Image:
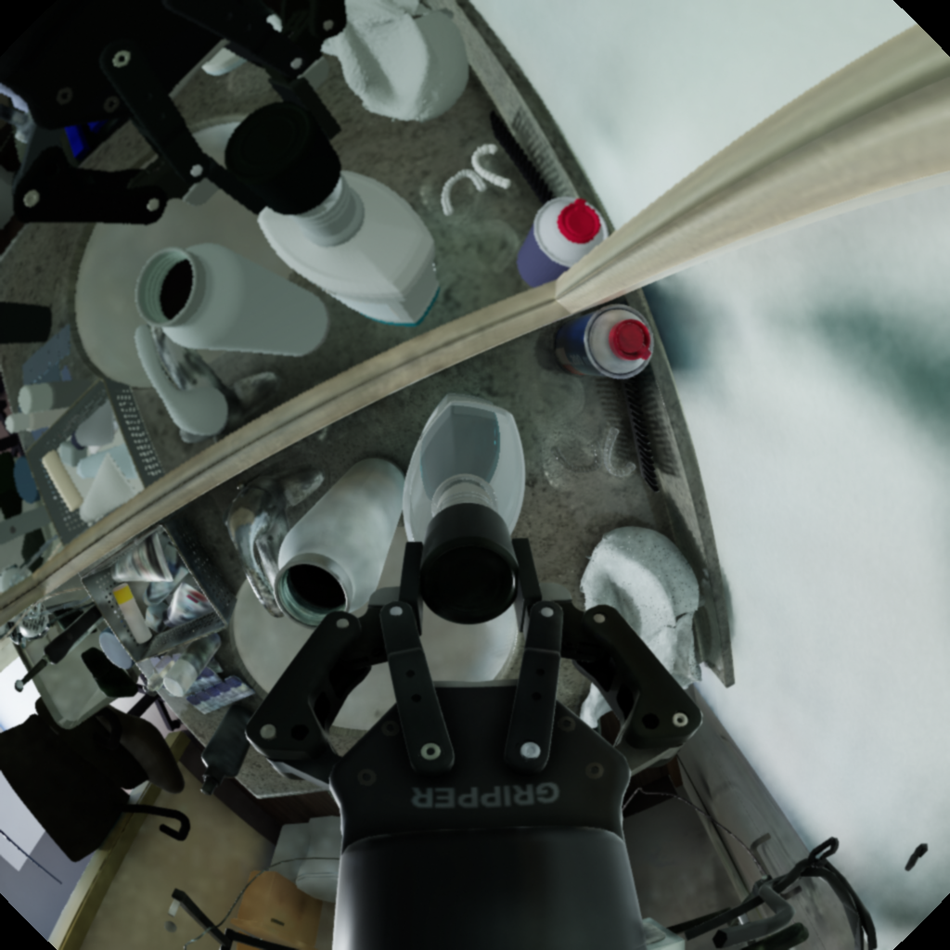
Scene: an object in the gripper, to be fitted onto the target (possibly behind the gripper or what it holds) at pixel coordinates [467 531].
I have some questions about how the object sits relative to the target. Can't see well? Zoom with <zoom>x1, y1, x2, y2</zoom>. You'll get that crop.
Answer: <zoom>410, 470, 550, 610</zoom>
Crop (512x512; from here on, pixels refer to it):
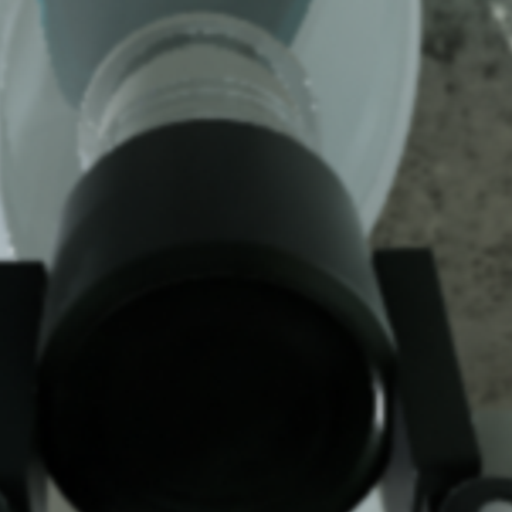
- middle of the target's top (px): (210, 221)
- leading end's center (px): (208, 262)
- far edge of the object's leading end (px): (220, 398)
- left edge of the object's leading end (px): (51, 274)
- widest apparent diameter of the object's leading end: 315 px
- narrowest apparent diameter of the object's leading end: 280 px
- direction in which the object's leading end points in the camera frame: [-0.05, -0.28, 0.96]
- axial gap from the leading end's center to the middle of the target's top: 21.0 mm
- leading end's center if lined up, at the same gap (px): (215, 278)
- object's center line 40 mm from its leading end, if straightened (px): (220, 403)
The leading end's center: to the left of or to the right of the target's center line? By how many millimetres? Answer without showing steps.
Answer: left, 0.7 mm
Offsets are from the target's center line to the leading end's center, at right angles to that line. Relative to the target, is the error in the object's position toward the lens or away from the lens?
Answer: Toward the lens
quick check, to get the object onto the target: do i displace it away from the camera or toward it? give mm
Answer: away from the camera, 2.4 mm
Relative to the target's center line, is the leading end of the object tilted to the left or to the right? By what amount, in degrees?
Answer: right, 0.3°
